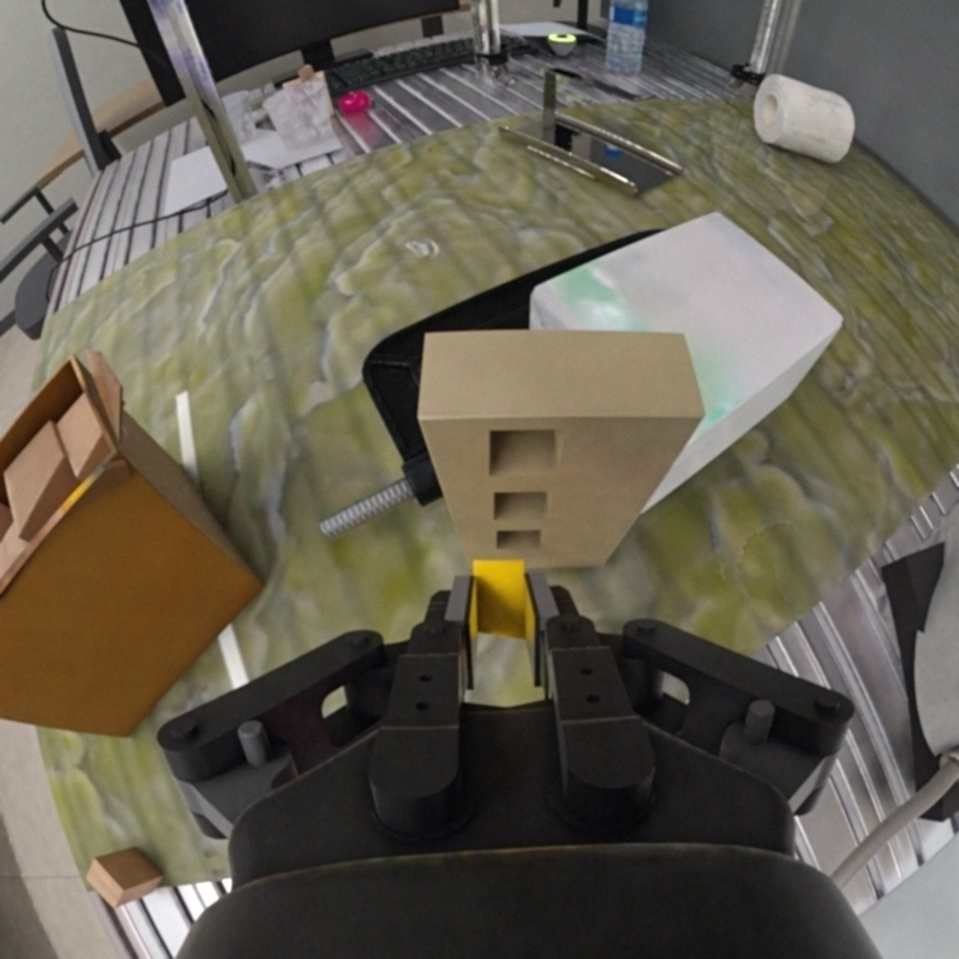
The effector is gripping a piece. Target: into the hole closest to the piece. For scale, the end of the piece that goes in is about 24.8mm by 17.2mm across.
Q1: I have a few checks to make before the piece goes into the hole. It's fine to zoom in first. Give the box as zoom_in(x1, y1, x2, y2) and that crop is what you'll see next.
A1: zoom_in(390, 420, 640, 670)
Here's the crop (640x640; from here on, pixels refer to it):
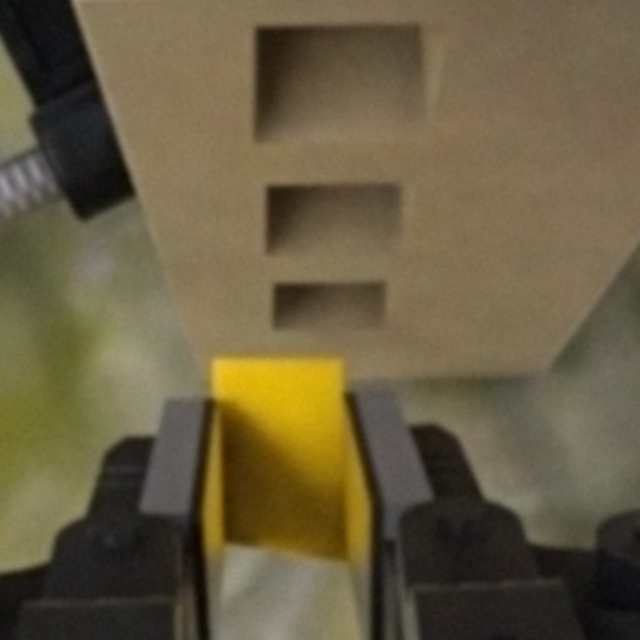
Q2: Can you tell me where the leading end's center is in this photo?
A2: [279, 370]
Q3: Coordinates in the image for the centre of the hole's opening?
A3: [336, 222]
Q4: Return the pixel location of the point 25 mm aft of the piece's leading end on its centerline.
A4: [279, 550]
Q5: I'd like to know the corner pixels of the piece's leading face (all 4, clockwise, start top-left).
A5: [212, 357], [344, 357], [337, 380], [223, 381]
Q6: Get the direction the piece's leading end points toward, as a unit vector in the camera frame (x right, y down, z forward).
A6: [0.01, -0.95, 0.30]
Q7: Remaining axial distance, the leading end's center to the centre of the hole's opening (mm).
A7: 20.2 mm
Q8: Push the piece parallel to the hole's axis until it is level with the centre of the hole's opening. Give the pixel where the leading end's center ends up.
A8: [278, 233]
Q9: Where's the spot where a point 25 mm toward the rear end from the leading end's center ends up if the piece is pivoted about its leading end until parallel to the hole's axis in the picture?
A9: [279, 549]
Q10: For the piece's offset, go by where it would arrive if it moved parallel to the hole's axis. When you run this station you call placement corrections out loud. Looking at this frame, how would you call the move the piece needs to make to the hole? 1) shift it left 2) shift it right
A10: 2
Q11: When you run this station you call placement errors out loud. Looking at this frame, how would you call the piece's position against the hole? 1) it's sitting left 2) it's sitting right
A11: 1
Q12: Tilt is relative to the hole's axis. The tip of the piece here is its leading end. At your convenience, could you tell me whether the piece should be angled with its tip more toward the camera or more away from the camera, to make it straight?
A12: Away
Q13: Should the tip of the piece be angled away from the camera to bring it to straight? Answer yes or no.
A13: yes
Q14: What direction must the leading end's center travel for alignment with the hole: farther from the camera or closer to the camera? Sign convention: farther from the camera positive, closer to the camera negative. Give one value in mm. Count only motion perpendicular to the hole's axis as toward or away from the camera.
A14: -4.2
